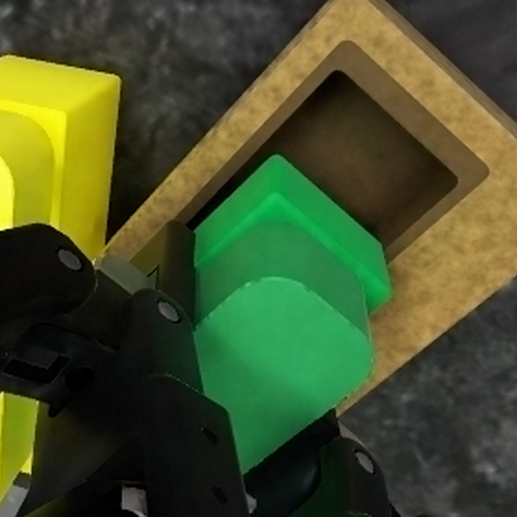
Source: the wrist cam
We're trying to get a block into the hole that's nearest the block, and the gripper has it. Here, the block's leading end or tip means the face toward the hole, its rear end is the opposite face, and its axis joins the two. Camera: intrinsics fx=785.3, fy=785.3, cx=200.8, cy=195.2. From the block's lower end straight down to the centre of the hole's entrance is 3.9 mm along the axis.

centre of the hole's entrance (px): x=288, y=231
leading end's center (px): x=228, y=292
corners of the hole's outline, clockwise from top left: x=337, y=66, x=462, y=181, x=246, y=371, x=136, y=275
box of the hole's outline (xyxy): [136, 66, 462, 371]
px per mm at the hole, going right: 4.6
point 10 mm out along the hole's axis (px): x=283, y=250
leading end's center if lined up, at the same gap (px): x=286, y=238
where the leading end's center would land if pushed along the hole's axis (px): x=231, y=284

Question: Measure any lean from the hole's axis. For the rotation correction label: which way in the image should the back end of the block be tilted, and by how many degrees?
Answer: Left, 8°

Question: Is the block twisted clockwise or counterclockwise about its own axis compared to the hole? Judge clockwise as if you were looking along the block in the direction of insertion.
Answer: clockwise

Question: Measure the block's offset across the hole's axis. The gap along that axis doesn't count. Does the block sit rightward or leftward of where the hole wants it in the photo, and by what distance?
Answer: Leftward, 8.1 mm

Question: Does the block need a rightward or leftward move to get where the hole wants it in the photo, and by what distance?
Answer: Rightward, 8.1 mm

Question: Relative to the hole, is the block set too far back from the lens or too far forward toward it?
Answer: Too far back from the lens, 16.9 mm.

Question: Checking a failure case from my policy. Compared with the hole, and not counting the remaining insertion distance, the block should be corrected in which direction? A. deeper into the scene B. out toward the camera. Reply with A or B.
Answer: B

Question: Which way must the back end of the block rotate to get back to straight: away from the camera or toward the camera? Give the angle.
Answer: Toward the camera, 4°

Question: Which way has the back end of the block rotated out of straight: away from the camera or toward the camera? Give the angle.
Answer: Away from the camera, 4°
